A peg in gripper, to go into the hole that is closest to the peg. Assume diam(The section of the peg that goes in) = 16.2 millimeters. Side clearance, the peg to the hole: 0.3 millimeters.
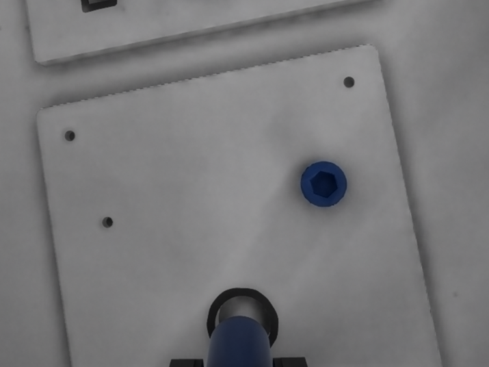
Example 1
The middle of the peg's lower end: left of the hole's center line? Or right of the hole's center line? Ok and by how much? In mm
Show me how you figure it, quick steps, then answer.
Leading end at [239, 345], hole at [242, 324]
Gap along the axis ≈ 24.7 mm
Pushed straight in, it lands at [248, 325]
Its miss has a component of 6.1 px right
Scale that way ≈ 3.27 px/mm
Offset = 6.1 / 3.27 = 1.9 mm
Final answer: 1.9 mm right
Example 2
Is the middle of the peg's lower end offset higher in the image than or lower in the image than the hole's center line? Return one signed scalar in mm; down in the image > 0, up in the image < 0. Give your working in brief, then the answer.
Leading end at [239, 345], hole at [242, 324]
Gap along the axis ≈ 24.7 mm
Pushed straight in, it lands at [248, 325]
Its miss has a component of 0.2 px down in the image
Scale that way ≈ 3.38 px/mm
Offset = 0.2 / 3.38 = 0.1 mm
Final answer: 0.1
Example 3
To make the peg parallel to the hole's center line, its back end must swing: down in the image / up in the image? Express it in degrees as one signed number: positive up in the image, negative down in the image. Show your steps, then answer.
Leading end at [239, 345]
10 mm back along its center line: [239, 359]
If it were straight, that would be at [234, 355]
The difference has a component of 4.0 px down in the image
At about 4.06 px/mm, that's 4.0 / 4.06 = 1.0 mm
Its back end leans asin(1.0 / 10) = 6° that way, so its leading end points up in the image
Final answer: 6
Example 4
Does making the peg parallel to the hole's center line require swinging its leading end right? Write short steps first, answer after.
Leading end at [239, 345]
10 mm back along its center line: [239, 359]
If it were straight, that would be at [234, 355]
The difference has a component of 4.3 px right
At about 3.91 px/mm, that's 4.3 / 3.91 = 1.1 mm
Its back end leans asin(1.1 / 10) = 6° that way, so its leading end points left
Final answer: yes
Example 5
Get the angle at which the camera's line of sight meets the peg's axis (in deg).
19
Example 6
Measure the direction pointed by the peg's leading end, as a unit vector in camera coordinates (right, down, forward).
[0.00, 0.00, 1.00]
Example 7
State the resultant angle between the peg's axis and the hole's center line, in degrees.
8
